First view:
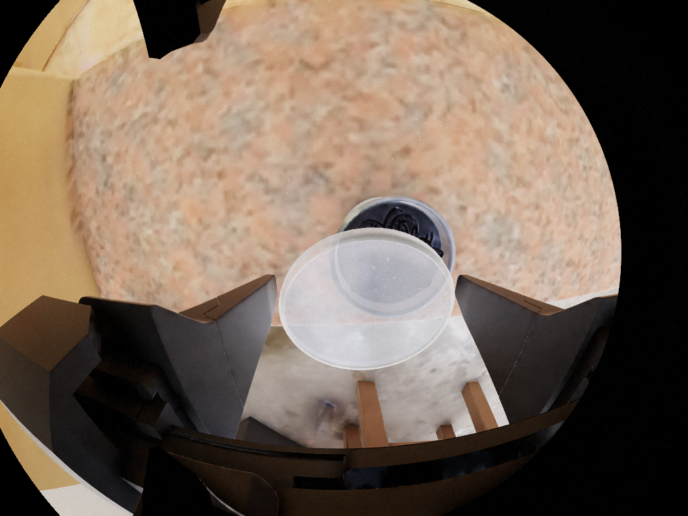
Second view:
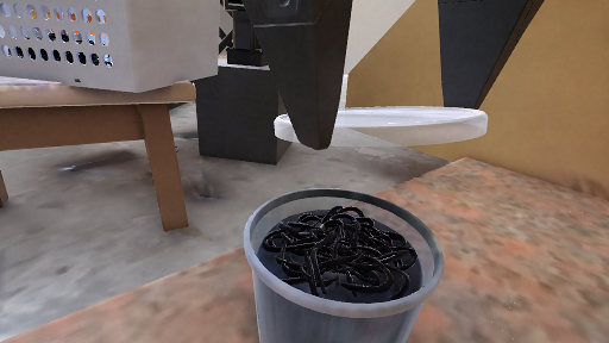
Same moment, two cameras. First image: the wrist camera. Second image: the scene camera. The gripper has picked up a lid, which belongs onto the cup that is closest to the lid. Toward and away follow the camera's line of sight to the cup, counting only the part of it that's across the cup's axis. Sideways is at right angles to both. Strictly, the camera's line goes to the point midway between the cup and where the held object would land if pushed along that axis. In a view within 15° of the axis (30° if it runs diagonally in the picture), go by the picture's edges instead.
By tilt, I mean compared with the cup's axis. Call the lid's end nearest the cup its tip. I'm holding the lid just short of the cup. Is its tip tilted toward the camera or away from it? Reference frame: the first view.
Toward the camera.

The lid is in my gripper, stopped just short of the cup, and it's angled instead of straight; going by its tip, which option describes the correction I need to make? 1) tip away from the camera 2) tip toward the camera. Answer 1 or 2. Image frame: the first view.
1

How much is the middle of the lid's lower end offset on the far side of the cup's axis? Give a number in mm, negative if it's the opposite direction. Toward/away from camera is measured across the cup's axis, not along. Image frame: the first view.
0

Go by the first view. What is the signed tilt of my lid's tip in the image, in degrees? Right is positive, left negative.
4.4°

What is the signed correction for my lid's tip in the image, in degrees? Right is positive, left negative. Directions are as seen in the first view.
-4.4°

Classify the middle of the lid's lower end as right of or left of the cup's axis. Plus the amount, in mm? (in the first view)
left, 23 mm

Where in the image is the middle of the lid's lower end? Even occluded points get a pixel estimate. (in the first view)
(367, 308)

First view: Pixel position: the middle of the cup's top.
(395, 262)

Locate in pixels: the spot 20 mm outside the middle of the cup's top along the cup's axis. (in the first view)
(403, 275)

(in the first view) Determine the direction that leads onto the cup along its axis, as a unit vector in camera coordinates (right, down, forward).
[-0.03, -0.33, 0.94]

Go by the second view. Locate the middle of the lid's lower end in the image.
(373, 128)

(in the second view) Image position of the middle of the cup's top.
(341, 230)

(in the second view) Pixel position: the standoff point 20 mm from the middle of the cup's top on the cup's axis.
(348, 187)

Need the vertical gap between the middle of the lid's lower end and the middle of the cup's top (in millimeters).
38 mm

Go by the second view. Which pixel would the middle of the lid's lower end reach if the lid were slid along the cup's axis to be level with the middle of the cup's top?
(360, 207)

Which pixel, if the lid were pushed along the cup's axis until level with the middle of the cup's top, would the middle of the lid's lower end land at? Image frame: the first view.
(361, 276)

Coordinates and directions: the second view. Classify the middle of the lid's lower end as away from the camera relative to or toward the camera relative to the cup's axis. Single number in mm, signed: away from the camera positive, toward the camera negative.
22

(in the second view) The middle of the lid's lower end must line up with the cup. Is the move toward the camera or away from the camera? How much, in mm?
toward, 22 mm
